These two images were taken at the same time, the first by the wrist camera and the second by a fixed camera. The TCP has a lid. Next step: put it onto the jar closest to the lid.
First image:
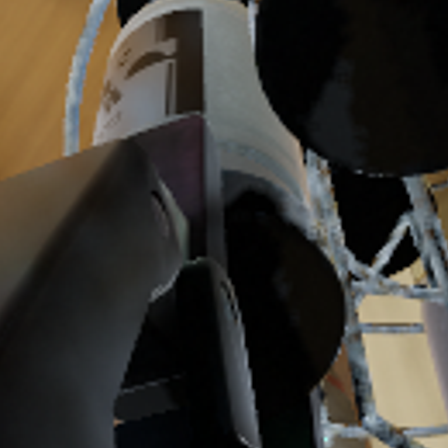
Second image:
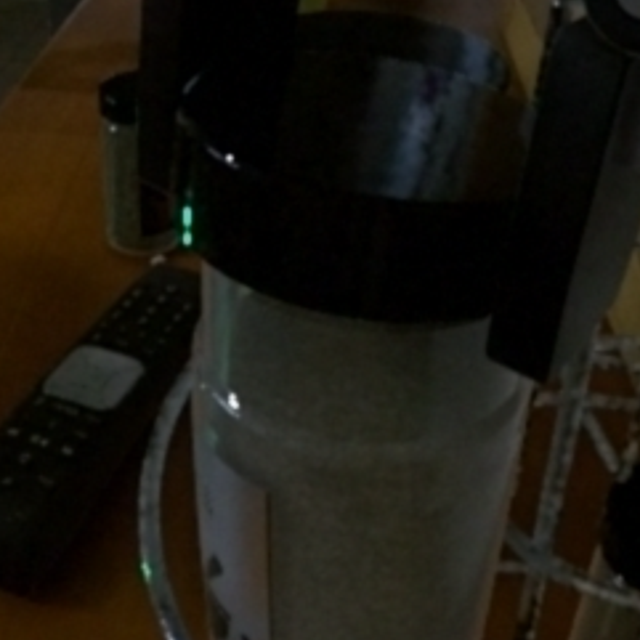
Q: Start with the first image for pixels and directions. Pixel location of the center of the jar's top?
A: (196, 245)

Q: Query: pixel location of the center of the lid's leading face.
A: (197, 287)

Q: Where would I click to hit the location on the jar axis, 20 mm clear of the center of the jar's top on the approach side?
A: (196, 316)

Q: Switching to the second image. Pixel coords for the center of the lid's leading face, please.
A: (365, 218)

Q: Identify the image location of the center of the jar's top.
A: (365, 335)

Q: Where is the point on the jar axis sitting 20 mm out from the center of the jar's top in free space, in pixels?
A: (378, 189)

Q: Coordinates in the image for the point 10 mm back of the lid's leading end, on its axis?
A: (379, 137)

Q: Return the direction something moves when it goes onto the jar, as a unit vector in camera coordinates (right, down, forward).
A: [-0.18, 0.84, 0.52]

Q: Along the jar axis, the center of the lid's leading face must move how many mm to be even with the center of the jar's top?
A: 15.2 mm

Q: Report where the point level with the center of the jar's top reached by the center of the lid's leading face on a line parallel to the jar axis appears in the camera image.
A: (356, 326)

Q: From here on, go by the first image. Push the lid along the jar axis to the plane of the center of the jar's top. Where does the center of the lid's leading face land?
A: (197, 234)

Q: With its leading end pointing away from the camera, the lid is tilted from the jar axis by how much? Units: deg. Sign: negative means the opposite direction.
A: 0

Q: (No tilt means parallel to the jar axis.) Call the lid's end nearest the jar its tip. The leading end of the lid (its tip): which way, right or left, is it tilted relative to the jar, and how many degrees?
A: Left, 5°

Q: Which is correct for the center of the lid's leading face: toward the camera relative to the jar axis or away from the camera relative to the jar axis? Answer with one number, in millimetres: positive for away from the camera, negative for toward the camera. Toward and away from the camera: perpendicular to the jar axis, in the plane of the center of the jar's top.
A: -2.2

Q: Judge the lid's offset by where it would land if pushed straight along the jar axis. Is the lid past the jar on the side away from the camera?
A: No

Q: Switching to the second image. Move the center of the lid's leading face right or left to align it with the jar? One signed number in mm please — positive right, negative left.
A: 1.2

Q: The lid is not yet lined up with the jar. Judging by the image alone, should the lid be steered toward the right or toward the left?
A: Toward the right
